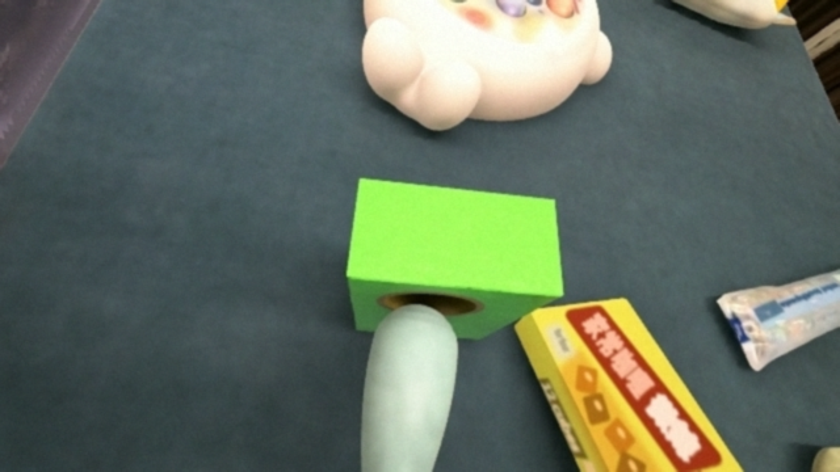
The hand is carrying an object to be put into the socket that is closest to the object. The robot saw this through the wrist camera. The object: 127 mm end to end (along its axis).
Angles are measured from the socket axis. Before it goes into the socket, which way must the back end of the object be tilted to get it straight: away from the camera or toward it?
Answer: The back end must be tilted 8° away from the camera.
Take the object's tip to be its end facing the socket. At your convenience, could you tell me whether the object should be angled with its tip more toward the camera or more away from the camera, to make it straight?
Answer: Toward
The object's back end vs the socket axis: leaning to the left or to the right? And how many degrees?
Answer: 5° left
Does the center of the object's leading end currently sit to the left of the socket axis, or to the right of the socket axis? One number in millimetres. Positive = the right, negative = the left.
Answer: -3.5
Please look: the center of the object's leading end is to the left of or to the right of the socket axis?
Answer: Left
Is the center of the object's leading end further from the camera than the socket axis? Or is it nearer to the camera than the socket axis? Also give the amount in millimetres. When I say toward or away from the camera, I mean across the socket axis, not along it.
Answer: Can't tell exactly from this view: somewhere between 4.0 mm nearer and 6.0 mm further. I'd look again from closer, or from another side.
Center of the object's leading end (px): [421, 306]
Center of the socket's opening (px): [430, 305]
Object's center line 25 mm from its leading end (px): [411, 371]
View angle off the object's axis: 69°
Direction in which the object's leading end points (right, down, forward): [0.15, -0.85, 0.51]
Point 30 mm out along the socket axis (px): [426, 386]
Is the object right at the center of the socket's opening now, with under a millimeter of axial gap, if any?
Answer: Yes
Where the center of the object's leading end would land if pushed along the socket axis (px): [421, 305]
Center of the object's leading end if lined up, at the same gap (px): [430, 307]
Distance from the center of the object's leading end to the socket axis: 3.5 mm
